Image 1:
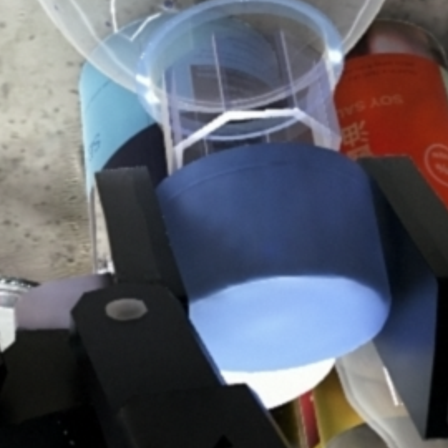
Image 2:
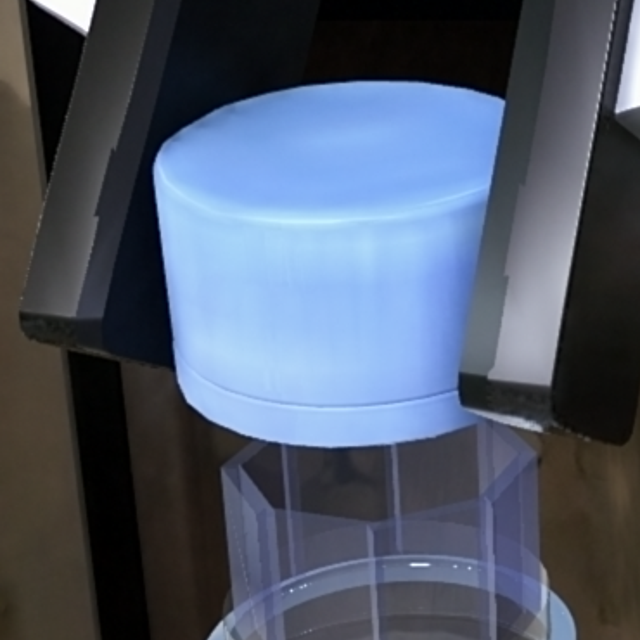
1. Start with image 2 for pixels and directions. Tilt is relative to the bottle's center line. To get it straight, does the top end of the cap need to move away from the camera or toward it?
Away

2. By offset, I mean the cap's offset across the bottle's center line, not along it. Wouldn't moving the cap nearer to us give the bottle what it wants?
Yes

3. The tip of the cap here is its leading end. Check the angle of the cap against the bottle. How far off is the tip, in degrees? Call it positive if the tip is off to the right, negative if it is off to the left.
+2°

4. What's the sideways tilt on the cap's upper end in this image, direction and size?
Left, 2°

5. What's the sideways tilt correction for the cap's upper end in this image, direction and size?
Right, 2°
